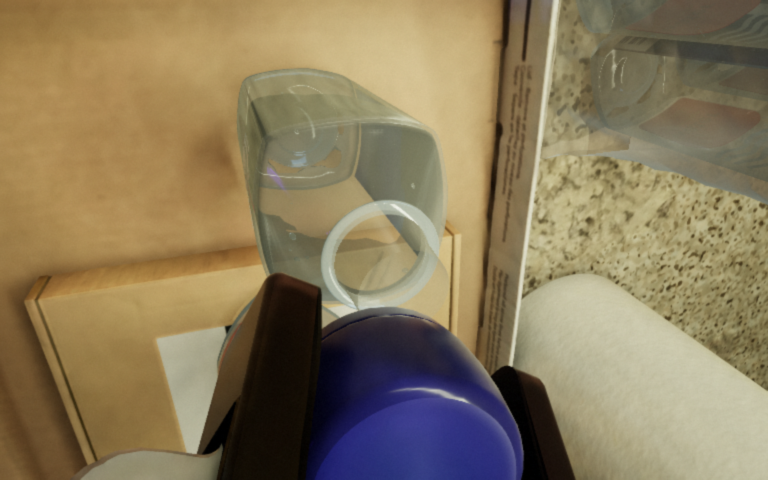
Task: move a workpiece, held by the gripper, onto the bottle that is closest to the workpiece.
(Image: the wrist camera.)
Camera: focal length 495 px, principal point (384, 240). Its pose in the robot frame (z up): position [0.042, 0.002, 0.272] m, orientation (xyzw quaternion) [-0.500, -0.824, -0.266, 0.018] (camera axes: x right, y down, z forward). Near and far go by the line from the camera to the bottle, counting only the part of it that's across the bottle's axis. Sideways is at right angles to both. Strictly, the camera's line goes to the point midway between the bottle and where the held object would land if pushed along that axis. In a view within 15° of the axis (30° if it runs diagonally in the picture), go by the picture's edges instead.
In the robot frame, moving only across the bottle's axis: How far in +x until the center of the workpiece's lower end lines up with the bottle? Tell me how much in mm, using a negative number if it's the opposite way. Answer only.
-3.4
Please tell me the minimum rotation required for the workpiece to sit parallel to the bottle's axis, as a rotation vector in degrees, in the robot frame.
[-9, 7, 0]
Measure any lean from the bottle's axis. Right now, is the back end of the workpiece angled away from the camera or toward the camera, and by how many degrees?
Toward the camera, 12 degrees
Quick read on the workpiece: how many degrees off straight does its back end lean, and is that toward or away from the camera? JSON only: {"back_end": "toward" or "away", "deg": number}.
{"back_end": "toward", "deg": 12}
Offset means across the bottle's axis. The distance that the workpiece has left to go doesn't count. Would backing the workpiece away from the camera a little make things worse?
No
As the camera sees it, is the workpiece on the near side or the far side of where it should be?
the near side
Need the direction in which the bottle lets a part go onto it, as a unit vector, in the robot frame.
[0.00, 0.00, -1.00]
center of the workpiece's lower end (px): (377, 392)
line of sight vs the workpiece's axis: 34°
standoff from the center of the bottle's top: 36.3 mm
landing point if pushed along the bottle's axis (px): (330, 280)
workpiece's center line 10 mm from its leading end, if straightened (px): (397, 440)
